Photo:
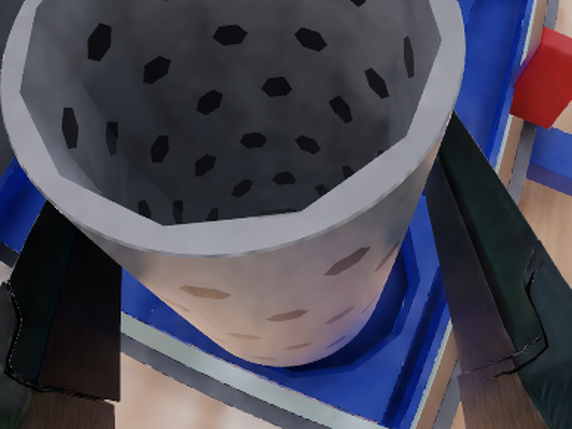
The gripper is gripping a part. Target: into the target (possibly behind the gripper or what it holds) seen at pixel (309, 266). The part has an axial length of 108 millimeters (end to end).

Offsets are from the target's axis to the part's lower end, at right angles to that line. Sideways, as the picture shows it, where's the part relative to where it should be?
Too far left

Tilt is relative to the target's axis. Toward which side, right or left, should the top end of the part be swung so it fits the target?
right

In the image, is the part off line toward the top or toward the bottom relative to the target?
Toward the bottom
